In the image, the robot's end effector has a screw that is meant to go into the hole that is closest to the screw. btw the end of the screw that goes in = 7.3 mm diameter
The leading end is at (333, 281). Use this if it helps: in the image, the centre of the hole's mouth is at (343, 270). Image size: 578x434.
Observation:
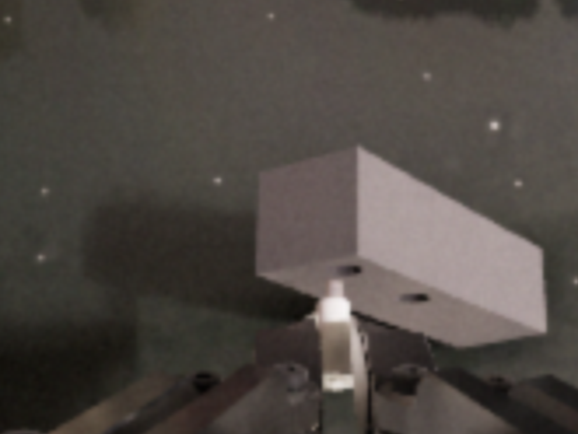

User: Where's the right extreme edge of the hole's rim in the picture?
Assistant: (362, 270)
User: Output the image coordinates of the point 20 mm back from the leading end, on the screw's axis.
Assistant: (333, 367)
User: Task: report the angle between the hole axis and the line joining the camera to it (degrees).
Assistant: 73°
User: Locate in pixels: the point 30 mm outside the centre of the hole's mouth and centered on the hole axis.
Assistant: (342, 403)
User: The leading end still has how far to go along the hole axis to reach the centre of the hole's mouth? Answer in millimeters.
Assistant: 2.7 mm
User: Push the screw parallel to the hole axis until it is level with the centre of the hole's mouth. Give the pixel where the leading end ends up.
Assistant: (333, 270)
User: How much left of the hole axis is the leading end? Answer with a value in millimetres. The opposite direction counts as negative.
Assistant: 2.1
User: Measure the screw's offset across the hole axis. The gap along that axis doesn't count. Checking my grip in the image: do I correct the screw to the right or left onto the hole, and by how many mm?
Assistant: Right, 2.1 mm
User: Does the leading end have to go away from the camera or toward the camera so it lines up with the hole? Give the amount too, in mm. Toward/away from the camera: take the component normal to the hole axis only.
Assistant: Can't tell exactly from this view: probably between 9.0 mm toward and 3.0 mm away. A closer look or another angle would help.
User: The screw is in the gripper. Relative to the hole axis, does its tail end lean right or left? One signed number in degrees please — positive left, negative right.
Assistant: -1
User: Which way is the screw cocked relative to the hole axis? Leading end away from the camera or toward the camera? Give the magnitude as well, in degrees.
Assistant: away, 8°
